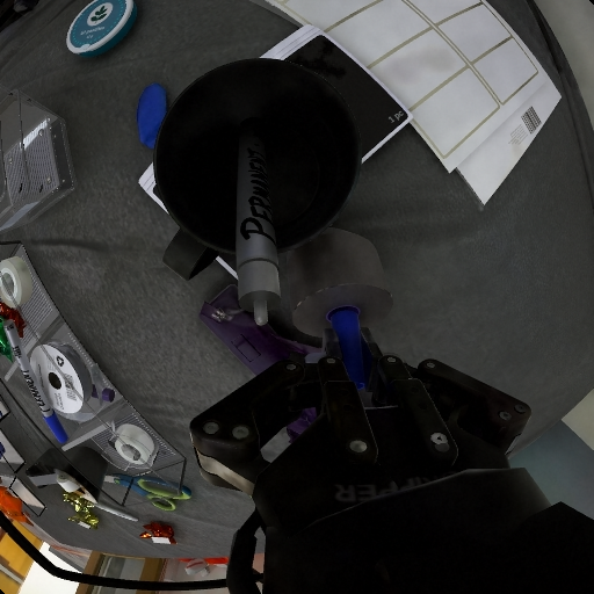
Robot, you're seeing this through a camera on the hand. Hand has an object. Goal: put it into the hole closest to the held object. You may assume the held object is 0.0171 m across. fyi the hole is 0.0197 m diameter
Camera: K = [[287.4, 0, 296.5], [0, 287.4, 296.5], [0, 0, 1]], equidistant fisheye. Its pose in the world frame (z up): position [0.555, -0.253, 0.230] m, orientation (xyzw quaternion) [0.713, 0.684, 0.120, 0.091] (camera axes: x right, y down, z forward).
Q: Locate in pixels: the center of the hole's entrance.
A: x=343, y=314
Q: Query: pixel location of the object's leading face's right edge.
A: x=358, y=315
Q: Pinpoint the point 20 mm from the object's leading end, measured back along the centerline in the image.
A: x=347, y=346
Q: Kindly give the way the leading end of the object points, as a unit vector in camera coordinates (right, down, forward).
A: [-0.01, -0.80, 0.60]
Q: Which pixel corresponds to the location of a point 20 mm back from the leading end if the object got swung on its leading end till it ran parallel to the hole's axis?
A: x=350, y=347
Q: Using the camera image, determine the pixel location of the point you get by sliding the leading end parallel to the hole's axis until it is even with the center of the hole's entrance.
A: x=343, y=314
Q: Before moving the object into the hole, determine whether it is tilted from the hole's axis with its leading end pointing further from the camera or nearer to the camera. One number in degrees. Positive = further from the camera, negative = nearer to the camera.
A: 4
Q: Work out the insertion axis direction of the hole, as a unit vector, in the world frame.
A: [-0.63, -0.03, -0.78]
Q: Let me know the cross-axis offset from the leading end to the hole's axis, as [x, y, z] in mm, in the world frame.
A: [0.2, -0.4, -0.1]
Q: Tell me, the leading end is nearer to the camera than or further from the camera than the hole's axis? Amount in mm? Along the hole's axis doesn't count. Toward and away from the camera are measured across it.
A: 0.1 mm nearer
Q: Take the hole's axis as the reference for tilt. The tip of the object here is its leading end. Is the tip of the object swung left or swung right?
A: It's swung right.
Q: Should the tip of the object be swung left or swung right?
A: It should be swung left.
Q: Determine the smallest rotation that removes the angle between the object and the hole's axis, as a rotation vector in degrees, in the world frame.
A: [-4, 3, 3]
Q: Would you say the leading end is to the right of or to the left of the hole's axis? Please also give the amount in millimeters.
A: 0.4 mm right
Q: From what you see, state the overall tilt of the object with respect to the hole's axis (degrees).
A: 5
